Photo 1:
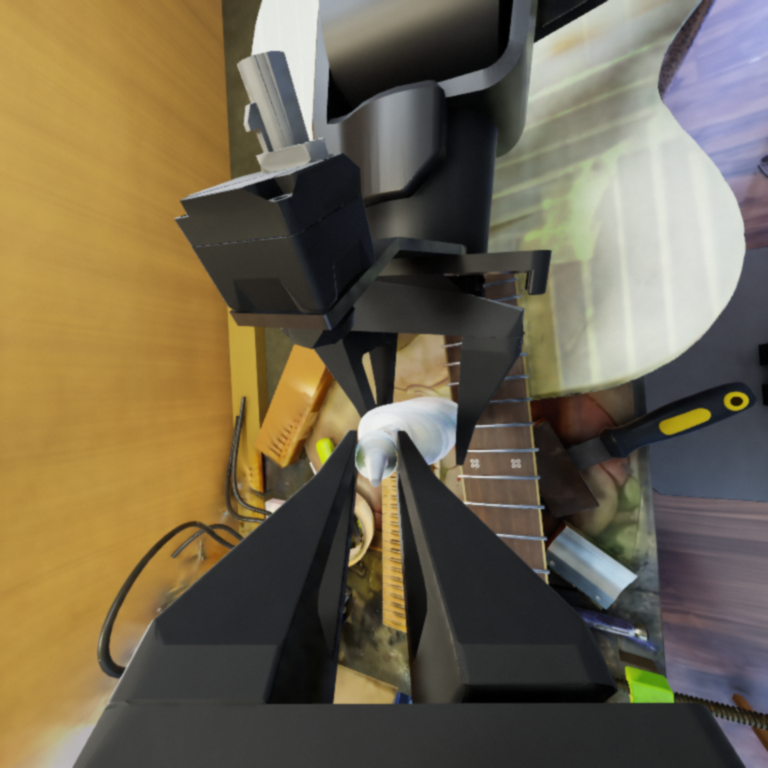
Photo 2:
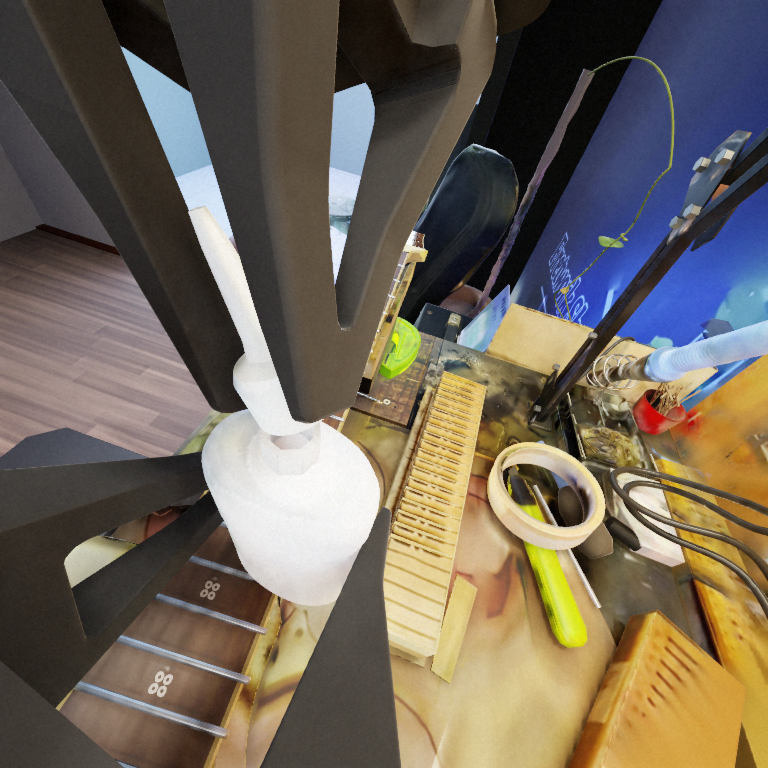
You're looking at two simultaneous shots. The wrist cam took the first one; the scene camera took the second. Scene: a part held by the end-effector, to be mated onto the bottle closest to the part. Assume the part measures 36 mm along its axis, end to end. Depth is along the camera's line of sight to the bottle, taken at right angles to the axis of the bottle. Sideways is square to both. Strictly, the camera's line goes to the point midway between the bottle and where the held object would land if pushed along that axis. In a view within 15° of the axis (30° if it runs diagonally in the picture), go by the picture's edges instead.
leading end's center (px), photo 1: [376, 450]
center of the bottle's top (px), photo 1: [383, 441]
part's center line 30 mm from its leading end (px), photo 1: [375, 476]
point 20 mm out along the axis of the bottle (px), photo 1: [360, 452]
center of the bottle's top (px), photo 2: [291, 430]
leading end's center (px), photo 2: [298, 403]
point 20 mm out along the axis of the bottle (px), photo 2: [288, 359]
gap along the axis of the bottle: 6.0 mm
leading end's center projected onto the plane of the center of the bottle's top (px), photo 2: [298, 421]
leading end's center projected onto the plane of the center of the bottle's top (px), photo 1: [383, 447]
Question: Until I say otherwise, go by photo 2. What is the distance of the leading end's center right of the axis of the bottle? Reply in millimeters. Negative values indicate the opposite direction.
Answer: 1.6
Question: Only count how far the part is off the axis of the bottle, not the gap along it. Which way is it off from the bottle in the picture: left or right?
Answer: Right
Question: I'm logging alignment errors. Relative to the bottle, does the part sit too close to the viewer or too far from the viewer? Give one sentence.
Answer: It sits too far from the viewer.
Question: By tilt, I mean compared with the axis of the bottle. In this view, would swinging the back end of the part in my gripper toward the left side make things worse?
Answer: Yes
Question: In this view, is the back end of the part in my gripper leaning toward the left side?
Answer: Yes
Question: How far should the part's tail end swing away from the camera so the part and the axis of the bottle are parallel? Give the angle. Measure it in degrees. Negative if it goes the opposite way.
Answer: -13
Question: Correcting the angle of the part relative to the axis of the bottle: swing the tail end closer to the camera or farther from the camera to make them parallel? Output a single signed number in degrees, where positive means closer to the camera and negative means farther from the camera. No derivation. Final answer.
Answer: 13
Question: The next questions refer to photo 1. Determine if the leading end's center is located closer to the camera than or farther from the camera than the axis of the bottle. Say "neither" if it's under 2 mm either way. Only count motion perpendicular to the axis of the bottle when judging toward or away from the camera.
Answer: neither
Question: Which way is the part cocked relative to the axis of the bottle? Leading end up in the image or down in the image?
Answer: up
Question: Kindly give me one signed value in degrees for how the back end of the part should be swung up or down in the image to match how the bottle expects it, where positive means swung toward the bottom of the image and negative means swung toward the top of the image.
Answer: -12°
